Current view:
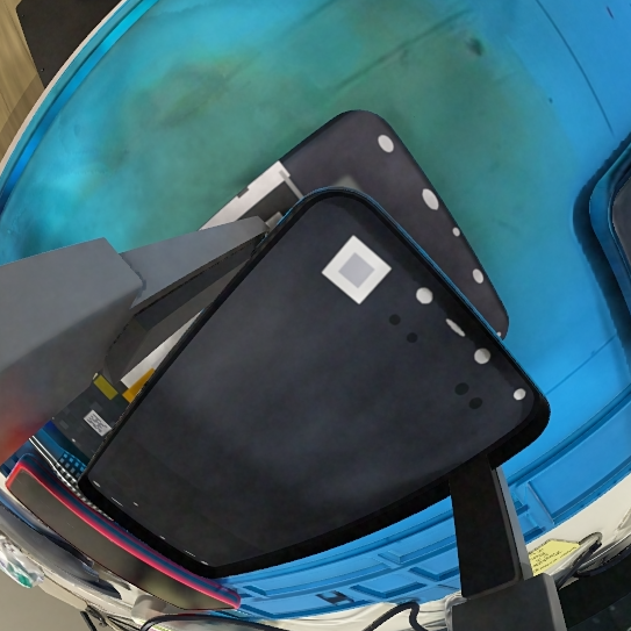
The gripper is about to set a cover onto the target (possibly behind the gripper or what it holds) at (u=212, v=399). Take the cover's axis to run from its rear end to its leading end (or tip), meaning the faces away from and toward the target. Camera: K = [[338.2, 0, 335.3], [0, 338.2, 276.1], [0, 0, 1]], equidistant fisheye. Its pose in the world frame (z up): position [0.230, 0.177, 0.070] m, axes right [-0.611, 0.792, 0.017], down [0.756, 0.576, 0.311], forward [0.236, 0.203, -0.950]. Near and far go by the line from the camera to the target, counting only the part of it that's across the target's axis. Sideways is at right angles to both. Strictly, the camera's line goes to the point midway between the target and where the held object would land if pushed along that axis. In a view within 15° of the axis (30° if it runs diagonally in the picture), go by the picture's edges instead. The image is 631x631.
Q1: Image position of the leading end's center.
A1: (237, 474)
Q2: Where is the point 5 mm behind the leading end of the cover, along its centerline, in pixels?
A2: (232, 486)
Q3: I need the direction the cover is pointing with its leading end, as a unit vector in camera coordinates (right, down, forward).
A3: [0.09, -0.28, 0.96]
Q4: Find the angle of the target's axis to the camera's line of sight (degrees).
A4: 44°
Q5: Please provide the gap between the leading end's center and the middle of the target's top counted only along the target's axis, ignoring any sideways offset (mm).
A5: 9 mm
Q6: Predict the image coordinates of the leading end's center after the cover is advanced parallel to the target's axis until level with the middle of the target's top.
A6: (243, 453)
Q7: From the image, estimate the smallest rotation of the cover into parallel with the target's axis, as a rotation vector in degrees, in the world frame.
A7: [-6, -2, 0]
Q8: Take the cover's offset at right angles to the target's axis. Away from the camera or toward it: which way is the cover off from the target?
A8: away
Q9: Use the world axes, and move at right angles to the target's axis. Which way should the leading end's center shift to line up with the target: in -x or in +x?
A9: -x
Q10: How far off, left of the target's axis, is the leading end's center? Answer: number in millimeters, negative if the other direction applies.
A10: -14
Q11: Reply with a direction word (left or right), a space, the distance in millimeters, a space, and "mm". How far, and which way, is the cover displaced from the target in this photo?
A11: right 14 mm
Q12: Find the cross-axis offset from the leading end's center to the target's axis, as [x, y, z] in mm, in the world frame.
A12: [-14.4, -18.6, 0.0]
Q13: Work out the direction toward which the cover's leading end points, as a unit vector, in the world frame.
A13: [-0.04, 0.11, -0.99]
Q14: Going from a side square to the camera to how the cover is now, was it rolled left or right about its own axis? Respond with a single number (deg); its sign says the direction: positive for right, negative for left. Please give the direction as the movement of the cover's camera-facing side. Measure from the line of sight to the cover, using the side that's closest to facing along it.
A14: 21
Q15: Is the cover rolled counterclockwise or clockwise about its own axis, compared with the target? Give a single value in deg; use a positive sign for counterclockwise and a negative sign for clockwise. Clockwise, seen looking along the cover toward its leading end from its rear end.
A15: 8
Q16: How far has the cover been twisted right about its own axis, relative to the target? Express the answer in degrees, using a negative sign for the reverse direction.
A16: -8
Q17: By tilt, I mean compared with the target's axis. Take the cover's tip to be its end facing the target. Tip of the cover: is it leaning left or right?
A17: Right.
